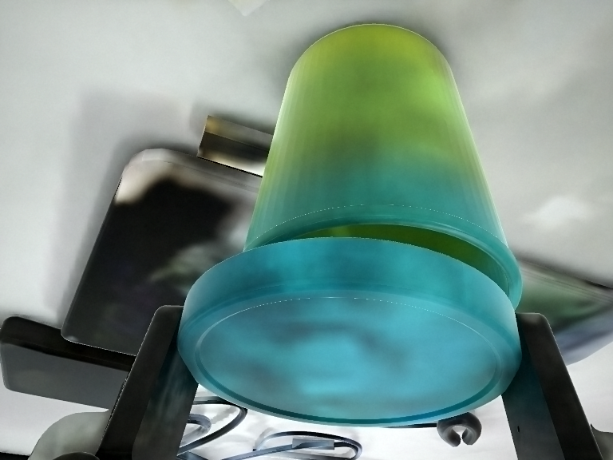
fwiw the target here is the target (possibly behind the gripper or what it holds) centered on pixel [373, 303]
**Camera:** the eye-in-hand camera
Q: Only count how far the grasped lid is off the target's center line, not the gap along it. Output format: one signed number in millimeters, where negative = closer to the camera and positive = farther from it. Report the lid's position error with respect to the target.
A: -1.7

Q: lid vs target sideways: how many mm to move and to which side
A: 6.2 mm, right

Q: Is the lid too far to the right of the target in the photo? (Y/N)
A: N

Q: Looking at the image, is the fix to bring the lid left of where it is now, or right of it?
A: The fix is to bring it right.
